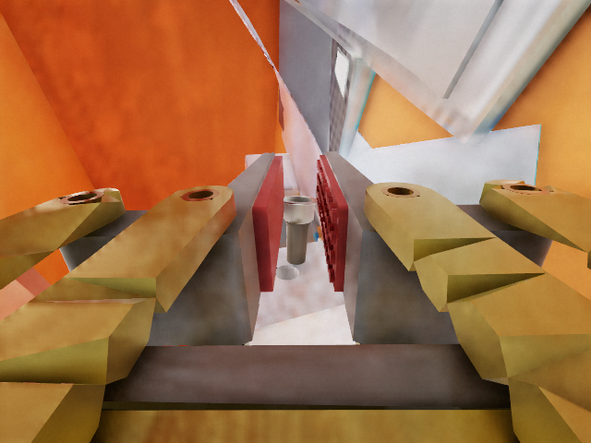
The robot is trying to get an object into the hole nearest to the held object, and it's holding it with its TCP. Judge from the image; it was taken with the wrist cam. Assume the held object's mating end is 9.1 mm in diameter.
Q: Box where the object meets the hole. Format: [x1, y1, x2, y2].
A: [240, 180, 360, 300]
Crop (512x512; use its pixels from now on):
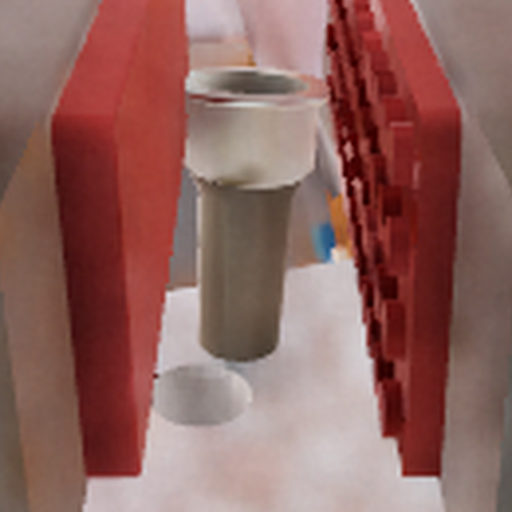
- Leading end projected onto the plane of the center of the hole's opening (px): (237, 365)
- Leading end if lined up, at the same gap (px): (199, 375)
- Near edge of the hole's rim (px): (198, 427)
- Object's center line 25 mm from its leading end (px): (251, 107)
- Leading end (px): (238, 346)
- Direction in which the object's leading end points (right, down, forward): [-0.05, 0.96, 0.29]
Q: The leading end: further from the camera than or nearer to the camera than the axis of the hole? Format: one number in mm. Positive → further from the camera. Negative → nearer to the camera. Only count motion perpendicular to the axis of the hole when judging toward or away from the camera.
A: 5.0
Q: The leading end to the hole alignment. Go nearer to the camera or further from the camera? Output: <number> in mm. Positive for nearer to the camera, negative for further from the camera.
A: 5.0
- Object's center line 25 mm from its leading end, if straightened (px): (245, 121)
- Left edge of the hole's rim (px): (147, 393)
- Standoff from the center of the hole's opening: 2.3 mm
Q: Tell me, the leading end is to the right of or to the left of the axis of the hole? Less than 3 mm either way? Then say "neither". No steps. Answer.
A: Right
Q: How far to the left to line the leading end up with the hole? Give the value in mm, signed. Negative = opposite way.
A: 3.7
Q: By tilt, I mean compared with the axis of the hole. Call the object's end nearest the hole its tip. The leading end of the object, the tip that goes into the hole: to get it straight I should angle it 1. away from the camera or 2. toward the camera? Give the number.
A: 1
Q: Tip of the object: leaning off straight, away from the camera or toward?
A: Toward
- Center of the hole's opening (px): (199, 394)
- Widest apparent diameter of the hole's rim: 103 px
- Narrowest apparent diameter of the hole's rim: 63 px
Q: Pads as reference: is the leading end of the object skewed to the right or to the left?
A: Left
